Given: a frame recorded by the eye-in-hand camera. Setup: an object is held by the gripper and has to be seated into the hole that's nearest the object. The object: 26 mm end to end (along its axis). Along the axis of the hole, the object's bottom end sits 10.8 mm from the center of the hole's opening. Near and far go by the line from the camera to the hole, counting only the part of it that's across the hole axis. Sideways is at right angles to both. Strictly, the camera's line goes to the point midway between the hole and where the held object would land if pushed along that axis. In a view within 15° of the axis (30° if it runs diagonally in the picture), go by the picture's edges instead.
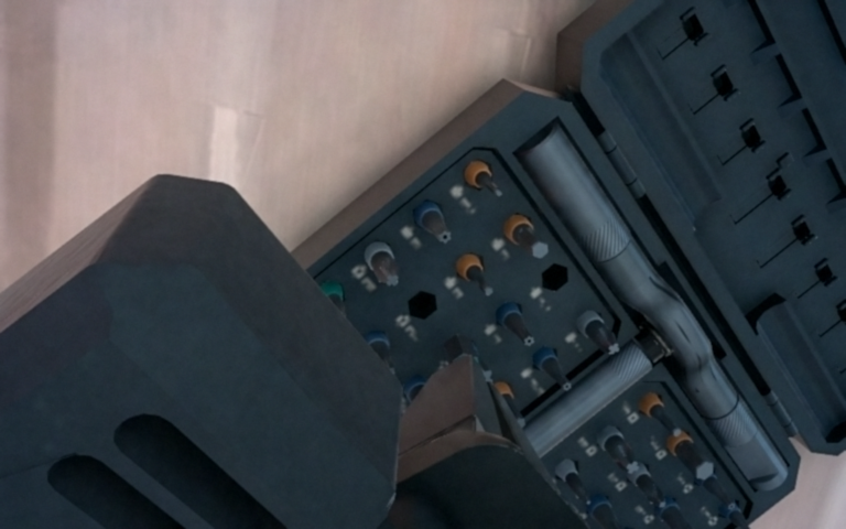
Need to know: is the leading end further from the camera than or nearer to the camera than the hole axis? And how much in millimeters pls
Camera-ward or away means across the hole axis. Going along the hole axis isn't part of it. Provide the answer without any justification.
8.4 mm further
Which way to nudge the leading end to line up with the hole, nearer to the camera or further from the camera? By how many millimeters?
8.4 mm nearer
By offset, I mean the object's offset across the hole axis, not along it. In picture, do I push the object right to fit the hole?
No
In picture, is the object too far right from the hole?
Yes
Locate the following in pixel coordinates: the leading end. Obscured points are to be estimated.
[457, 345]
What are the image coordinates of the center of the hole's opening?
[422, 305]
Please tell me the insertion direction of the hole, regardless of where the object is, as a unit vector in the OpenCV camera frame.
[-0.26, -0.38, 0.89]
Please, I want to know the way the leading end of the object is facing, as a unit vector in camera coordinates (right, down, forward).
[-0.15, -0.42, 0.89]
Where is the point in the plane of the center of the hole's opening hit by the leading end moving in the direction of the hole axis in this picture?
[444, 325]
